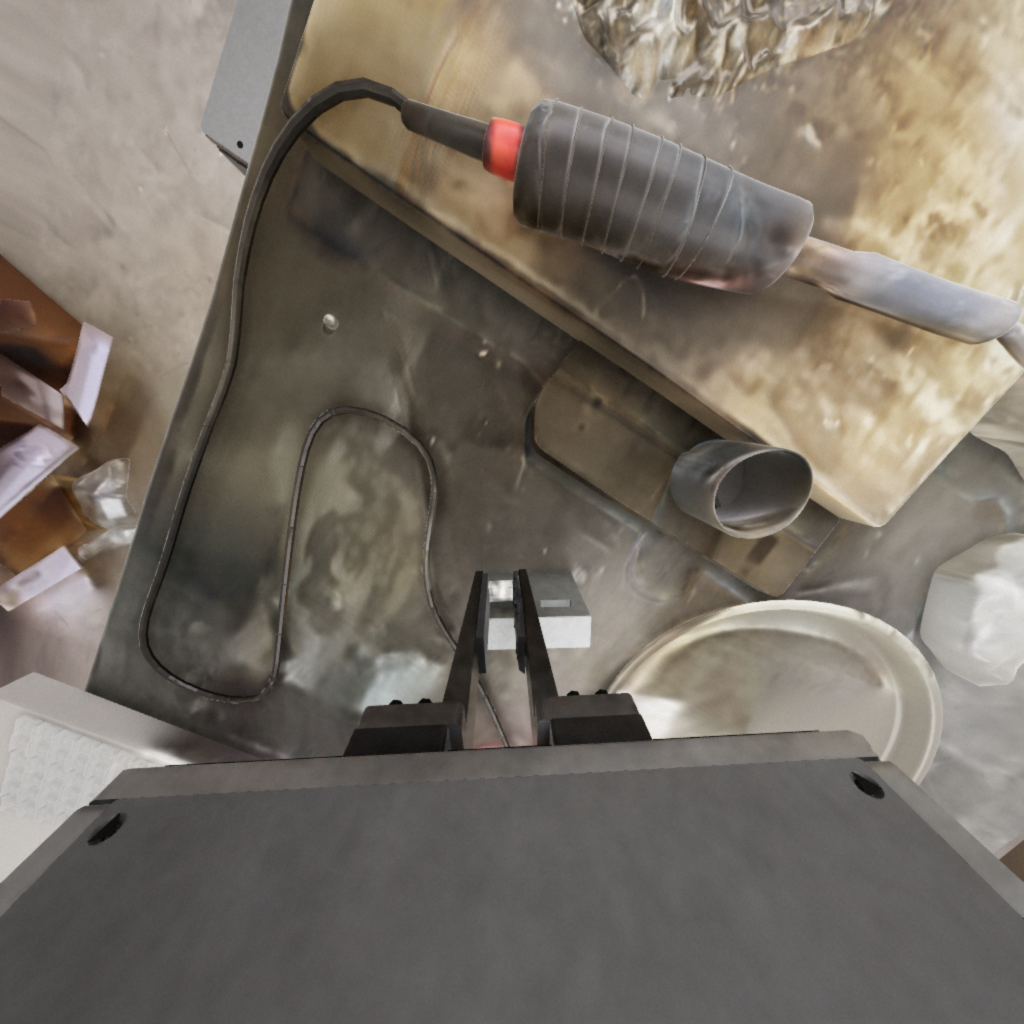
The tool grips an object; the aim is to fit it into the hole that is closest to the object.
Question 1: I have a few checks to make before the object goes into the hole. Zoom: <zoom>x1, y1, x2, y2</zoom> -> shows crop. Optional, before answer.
<zoom>450, 550, 550, 650</zoom>
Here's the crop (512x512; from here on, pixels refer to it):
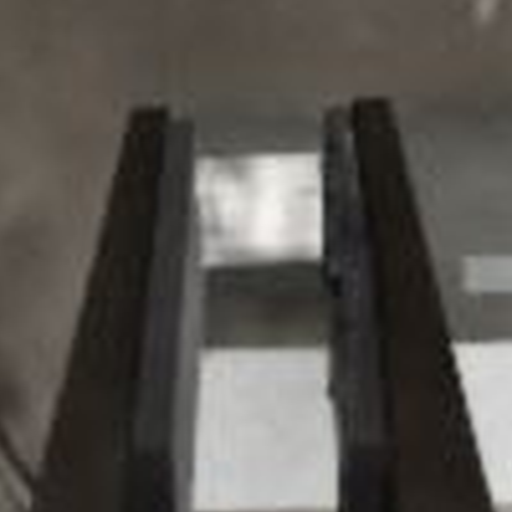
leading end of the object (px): (266, 250)
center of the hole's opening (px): (272, 279)
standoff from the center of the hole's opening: 7.3 mm
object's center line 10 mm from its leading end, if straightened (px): (263, 164)
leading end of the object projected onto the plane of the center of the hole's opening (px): (268, 310)

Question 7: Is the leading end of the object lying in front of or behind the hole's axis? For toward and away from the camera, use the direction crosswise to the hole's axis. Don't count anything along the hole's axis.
in front

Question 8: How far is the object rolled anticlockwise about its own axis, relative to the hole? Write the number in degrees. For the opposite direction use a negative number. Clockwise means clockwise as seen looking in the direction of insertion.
2

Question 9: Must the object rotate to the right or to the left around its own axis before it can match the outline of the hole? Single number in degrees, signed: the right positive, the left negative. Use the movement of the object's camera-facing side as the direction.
-2

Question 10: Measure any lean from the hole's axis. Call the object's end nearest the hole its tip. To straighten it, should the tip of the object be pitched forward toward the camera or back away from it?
The tip should be pitched forward toward the camera.

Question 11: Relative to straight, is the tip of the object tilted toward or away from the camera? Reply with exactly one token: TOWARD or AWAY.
AWAY

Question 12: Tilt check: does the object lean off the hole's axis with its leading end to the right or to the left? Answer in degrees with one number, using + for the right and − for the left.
1

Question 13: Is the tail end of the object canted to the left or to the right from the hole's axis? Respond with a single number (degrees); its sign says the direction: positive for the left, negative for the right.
1
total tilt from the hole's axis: 22°
